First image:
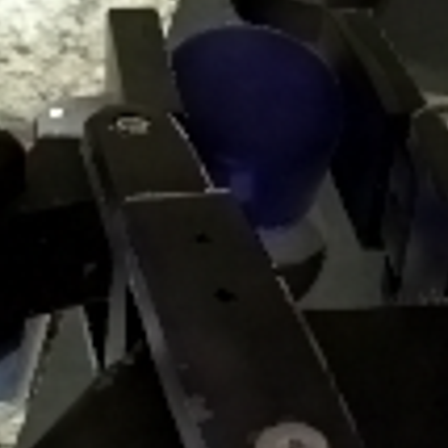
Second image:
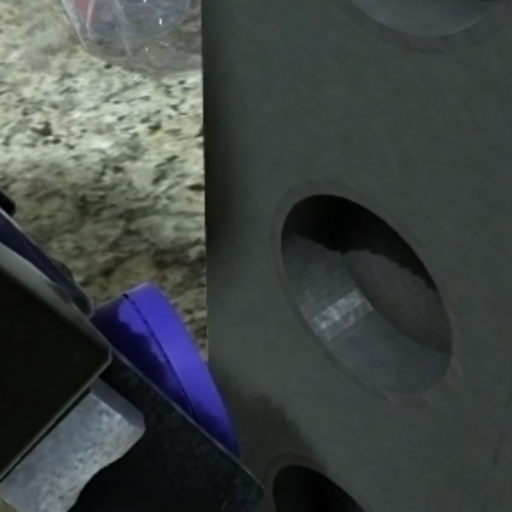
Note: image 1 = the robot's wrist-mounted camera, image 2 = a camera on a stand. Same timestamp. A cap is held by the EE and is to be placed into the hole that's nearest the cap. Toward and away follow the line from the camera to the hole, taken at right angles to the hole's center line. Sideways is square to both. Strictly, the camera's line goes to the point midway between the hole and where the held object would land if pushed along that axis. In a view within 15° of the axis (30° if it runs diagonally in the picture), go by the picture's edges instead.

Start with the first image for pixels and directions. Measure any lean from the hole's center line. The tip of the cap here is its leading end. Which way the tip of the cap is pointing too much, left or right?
It points too much to the left.
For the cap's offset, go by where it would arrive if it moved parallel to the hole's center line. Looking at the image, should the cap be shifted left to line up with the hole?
Yes
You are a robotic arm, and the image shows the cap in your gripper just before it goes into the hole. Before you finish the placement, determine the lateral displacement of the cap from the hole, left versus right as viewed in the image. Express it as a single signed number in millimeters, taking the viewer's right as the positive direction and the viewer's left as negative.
+3 mm
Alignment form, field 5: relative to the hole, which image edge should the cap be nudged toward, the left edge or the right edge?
Left edge
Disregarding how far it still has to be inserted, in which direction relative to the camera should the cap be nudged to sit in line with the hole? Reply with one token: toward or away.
away
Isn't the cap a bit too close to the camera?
Yes
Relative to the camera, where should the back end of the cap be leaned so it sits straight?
Toward the camera
